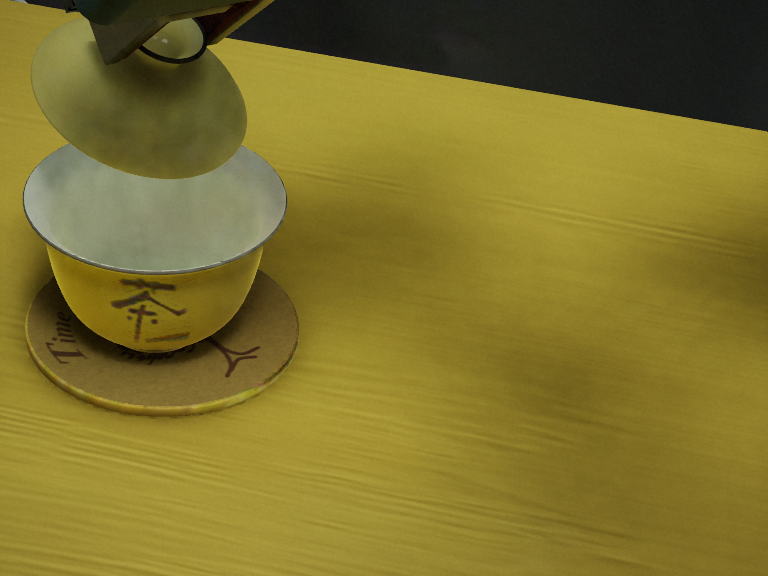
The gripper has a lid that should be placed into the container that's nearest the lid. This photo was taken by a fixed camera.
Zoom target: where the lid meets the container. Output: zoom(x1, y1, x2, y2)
zoom(0, 0, 460, 460)
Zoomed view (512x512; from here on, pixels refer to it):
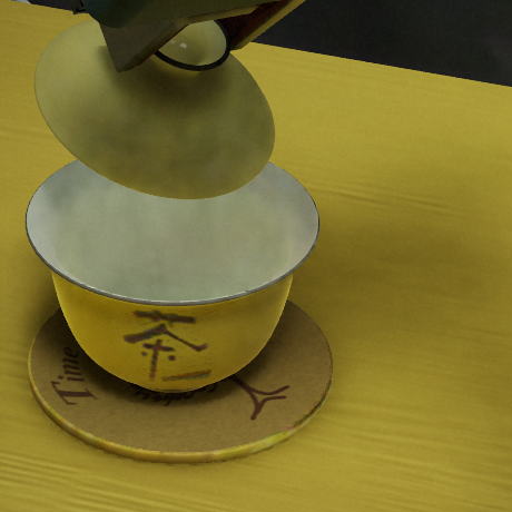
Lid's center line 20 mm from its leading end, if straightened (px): (155, 50)
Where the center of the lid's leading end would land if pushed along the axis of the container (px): (155, 212)
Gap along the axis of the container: 38 mm
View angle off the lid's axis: 48°
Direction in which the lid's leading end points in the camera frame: [-0.36, 0.63, 0.69]

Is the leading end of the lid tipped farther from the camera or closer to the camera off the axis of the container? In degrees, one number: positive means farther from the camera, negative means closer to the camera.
12
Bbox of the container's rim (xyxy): [31, 143, 313, 299]
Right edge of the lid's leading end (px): (273, 134)

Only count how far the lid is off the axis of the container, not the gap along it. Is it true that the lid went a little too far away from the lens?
Yes
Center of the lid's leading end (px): (155, 108)
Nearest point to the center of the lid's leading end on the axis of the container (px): (174, 113)

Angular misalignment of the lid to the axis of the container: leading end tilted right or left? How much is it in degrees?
16° left

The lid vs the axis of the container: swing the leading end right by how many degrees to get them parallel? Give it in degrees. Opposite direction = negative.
16
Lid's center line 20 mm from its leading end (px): (174, 61)
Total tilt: 20°
